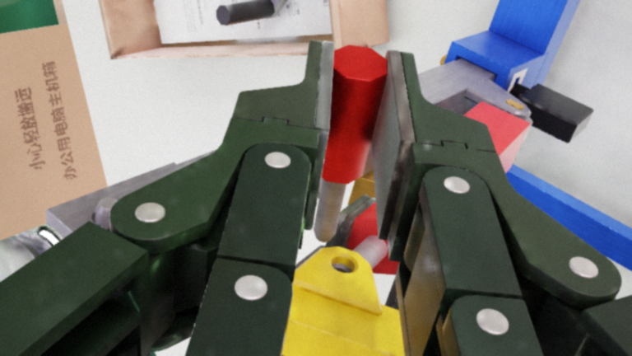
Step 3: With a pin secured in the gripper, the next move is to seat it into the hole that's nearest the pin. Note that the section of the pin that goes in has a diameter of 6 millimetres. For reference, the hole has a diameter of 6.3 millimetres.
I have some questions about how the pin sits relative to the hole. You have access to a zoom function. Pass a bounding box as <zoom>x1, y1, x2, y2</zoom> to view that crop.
<zoom>200, 110, 380, 290</zoom>
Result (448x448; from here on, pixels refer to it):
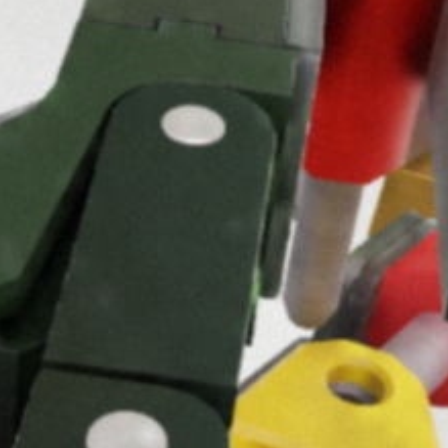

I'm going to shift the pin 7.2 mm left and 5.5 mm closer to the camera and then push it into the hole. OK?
Not yet. That move goes the wrong way. Tilt the pin's back end 3.2° right and 14.2° farther from the camera, pivoting on its leading end. Move the pin 7.2 mm right and 5.5 mm closer to the camera. Then guide it straight in.
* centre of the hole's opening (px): (357, 381)
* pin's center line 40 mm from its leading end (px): (365, 28)
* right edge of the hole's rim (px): (387, 391)
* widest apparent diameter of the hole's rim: 62 px
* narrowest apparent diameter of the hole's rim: 37 px
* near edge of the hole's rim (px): (351, 400)
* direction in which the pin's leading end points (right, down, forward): [-0.12, 0.70, 0.70]
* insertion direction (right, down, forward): [-0.23, 0.83, 0.51]
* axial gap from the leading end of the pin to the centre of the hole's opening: 2.4 mm
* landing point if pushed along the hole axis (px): (301, 331)
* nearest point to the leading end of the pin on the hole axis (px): (363, 364)
